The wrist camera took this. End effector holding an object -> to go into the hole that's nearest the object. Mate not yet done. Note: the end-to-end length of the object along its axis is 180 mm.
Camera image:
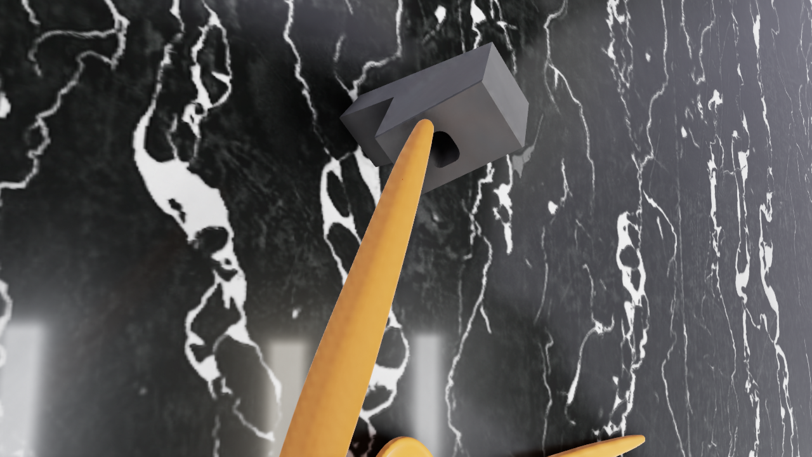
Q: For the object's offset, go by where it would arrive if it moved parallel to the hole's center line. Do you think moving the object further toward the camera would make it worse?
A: Yes
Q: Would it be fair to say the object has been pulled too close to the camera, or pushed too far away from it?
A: pulled
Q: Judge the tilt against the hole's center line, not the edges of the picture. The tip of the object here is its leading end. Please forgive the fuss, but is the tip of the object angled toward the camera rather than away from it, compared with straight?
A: Yes
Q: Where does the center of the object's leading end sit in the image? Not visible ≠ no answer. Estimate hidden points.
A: [426, 122]
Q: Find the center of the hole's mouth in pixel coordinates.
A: [439, 149]
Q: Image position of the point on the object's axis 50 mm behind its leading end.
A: [374, 276]
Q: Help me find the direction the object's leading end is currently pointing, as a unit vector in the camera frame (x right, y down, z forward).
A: [0.22, -0.69, 0.69]
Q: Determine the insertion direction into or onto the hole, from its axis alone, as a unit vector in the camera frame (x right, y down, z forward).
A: [0.19, -0.57, 0.80]
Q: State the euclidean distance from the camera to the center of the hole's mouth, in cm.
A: 16.9 cm
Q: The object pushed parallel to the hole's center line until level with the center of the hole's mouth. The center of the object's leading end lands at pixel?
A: [428, 118]
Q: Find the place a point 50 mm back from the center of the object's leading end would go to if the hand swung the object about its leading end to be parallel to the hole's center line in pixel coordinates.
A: [381, 246]
